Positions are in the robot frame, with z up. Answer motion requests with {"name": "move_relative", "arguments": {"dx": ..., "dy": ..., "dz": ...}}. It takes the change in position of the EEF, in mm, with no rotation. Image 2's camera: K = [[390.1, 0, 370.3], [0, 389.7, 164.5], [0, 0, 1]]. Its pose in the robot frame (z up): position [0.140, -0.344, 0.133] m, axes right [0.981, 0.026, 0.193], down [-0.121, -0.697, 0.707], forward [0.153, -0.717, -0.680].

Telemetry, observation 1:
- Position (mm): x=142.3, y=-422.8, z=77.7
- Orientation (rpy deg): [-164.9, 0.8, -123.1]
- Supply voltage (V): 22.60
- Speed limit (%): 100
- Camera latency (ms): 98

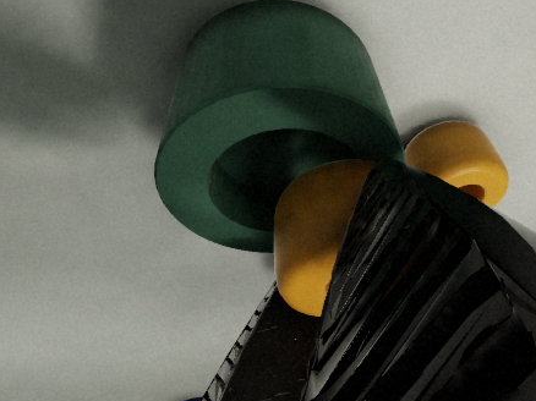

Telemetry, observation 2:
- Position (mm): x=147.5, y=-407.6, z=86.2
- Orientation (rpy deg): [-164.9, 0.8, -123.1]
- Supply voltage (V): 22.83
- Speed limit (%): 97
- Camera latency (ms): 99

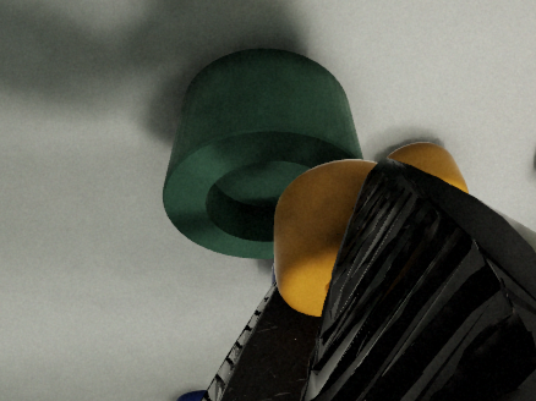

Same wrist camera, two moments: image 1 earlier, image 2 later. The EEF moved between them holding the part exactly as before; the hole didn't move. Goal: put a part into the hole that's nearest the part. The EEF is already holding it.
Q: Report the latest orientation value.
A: [-164.9, 0.8, -123.1]
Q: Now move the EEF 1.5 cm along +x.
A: {"name": "move_relative", "arguments": {"dx": 15.0, "dy": 0.0, "dz": 0.0}}
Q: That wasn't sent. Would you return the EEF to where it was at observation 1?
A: {"name": "move_relative", "arguments": {"dx": -5.2, "dy": -15.2, "dz": -8.5}}
